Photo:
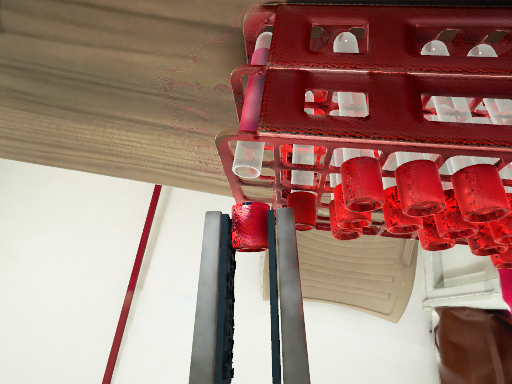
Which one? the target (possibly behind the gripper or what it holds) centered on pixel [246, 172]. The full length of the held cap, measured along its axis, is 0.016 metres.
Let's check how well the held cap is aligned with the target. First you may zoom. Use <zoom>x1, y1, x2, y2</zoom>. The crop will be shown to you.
<zoom>190, 130, 340, 280</zoom>
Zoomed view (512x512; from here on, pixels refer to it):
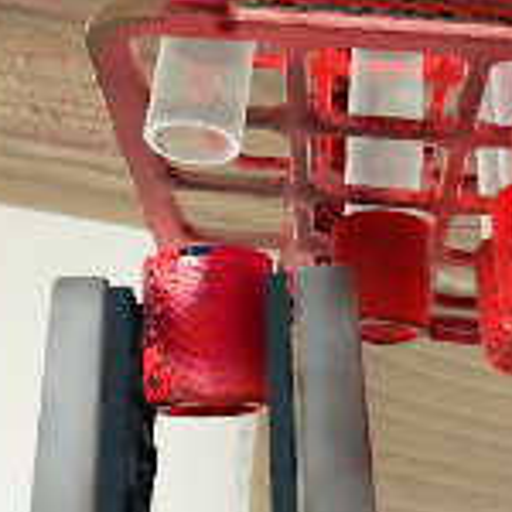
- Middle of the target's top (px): (192, 143)
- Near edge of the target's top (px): (195, 121)
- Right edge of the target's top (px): (241, 151)
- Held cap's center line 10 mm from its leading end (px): (209, 351)
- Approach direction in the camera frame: [0.13, -0.91, 0.40]
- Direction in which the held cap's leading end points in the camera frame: [-0.03, -0.96, 0.29]
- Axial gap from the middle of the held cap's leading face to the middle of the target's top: 13.9 mm
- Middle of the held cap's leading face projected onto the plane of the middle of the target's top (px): (224, 149)
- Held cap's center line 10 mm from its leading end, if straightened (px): (194, 347)
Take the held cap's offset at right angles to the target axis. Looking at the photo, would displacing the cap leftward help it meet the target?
Yes
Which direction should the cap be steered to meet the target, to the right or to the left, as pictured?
It should be steered to the left.
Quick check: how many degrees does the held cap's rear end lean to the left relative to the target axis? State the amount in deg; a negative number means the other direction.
-10
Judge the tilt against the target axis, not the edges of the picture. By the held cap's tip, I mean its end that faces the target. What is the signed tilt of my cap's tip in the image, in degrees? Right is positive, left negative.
-10°
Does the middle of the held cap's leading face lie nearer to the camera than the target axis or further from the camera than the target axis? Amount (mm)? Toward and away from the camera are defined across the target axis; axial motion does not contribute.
0.1 mm further
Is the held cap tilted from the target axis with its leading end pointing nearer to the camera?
Yes
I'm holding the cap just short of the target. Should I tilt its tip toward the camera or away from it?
Away from the camera.
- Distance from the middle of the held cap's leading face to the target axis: 3.7 mm
